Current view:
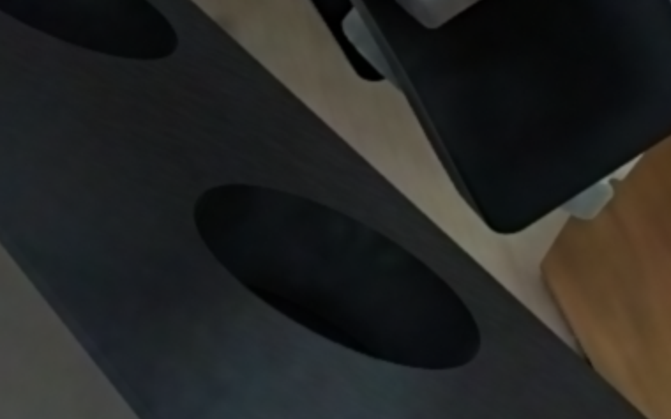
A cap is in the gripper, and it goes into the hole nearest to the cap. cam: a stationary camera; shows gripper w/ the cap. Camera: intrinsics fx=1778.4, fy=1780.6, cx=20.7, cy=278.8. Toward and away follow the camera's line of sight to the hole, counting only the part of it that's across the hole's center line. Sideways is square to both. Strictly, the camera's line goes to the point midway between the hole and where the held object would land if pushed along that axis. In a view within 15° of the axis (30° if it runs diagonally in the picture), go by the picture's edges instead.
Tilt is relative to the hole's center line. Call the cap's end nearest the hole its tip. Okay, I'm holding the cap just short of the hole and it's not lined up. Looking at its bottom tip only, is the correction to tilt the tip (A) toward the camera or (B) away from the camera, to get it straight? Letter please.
B
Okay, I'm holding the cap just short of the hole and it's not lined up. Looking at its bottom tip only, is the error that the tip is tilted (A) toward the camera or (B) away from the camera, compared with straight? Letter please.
A
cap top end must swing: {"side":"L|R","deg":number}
{"side":"L","deg":10}
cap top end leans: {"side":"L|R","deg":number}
{"side":"R","deg":10}
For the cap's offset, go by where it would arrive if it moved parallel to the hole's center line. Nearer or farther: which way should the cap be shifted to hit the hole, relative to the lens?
Nearer
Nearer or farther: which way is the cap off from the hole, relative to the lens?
Farther
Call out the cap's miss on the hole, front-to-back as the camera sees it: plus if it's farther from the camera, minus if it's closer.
+3.5 mm
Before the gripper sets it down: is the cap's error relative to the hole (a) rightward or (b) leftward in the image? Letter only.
a
